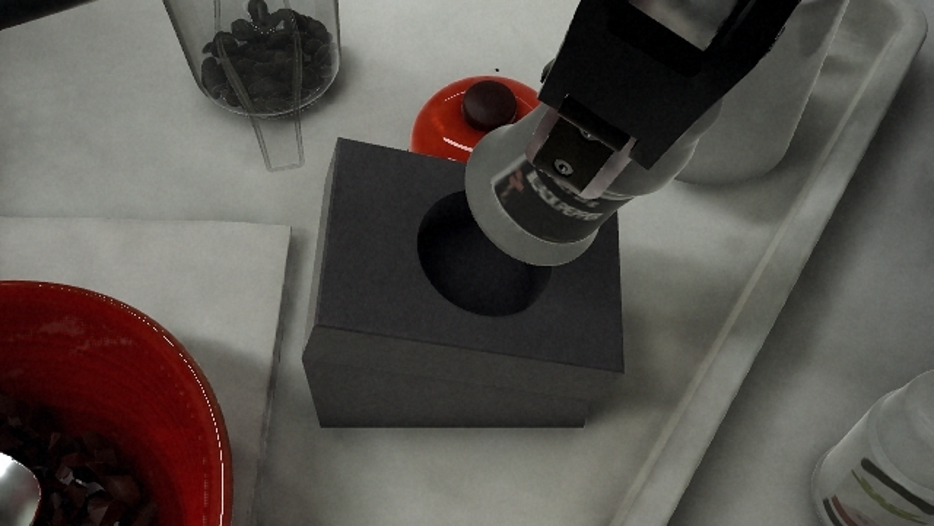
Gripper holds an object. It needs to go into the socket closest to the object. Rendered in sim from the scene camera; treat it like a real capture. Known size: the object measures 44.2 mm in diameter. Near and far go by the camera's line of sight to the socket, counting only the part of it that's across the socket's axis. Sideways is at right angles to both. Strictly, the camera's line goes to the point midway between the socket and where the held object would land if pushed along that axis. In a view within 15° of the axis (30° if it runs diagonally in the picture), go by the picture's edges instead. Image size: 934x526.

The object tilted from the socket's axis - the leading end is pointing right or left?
Left

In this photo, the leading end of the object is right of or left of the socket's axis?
Right

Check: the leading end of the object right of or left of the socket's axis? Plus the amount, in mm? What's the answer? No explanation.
Right, 2.2 mm

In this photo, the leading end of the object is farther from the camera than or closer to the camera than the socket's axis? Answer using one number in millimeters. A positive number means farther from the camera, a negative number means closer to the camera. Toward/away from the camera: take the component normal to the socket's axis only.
2.9

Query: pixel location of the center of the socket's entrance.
(485, 251)

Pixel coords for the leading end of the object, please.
(532, 195)

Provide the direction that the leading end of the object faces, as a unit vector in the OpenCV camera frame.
[-0.42, 0.34, 0.84]

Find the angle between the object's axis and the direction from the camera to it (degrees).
38 degrees

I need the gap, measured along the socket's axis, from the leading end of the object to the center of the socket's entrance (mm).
34.4 mm

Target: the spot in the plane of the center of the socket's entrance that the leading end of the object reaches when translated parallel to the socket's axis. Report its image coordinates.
(495, 248)

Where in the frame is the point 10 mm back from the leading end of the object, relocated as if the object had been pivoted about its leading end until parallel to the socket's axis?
(544, 178)

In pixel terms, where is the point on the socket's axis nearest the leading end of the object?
(521, 198)

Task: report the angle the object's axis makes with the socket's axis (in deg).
10 degrees
